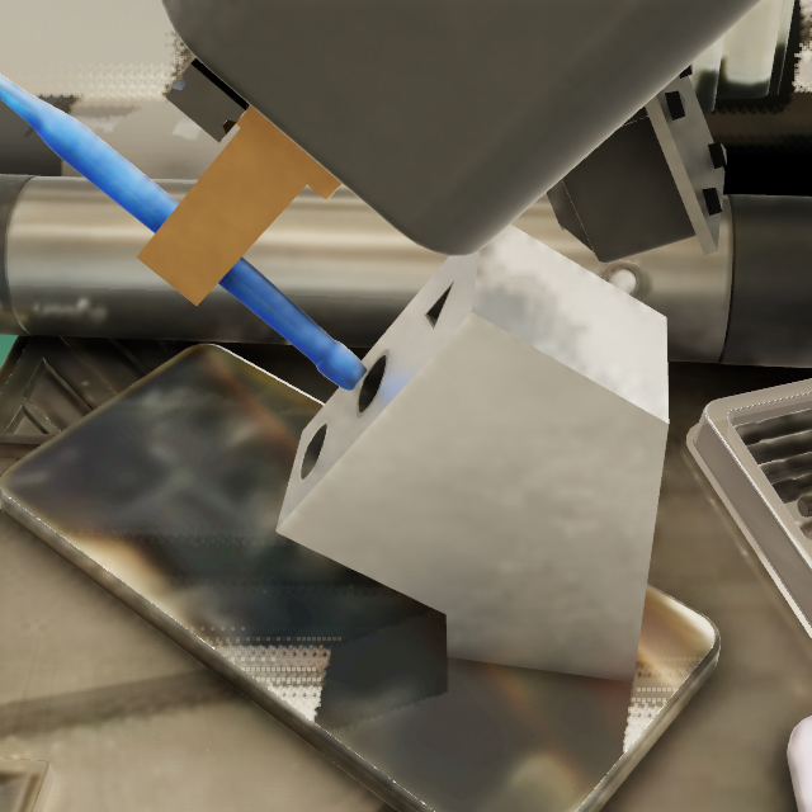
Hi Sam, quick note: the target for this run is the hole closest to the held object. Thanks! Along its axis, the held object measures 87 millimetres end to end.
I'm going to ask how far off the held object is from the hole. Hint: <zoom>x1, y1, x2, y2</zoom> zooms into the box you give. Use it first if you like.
<zoom>240, 280, 430, 470</zoom>
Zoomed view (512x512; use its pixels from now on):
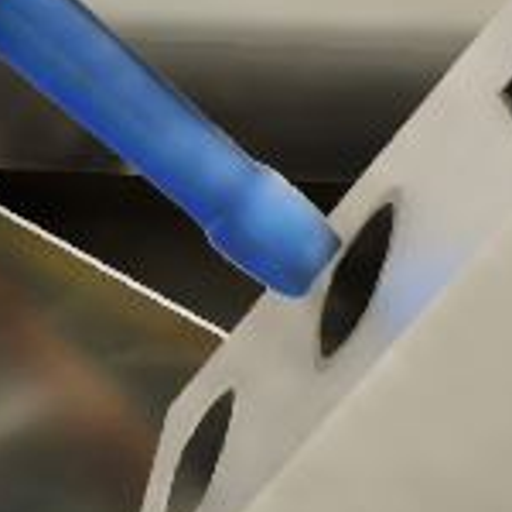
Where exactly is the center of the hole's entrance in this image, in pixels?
[354, 282]
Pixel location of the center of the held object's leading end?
[327, 276]
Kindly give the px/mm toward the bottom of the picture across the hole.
14.6
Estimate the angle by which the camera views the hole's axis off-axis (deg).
76 degrees
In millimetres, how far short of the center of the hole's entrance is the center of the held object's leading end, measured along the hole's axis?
1.9 mm
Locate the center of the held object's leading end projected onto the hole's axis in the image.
[330, 270]
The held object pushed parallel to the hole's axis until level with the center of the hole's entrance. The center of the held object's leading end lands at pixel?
[350, 289]
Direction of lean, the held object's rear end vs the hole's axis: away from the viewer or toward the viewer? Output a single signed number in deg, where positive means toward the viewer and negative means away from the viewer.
-2
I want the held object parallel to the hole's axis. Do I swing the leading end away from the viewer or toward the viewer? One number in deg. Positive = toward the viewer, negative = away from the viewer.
-2
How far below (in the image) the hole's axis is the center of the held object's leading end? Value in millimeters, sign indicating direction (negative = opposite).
0.5
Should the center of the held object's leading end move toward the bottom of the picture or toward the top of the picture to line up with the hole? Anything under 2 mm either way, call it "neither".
neither
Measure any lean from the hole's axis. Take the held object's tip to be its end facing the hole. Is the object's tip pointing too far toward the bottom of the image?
Yes
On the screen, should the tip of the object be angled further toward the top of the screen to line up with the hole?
Yes
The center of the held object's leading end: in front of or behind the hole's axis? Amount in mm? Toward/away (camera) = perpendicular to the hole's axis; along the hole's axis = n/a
0.0 mm
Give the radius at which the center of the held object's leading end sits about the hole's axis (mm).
0.5 mm
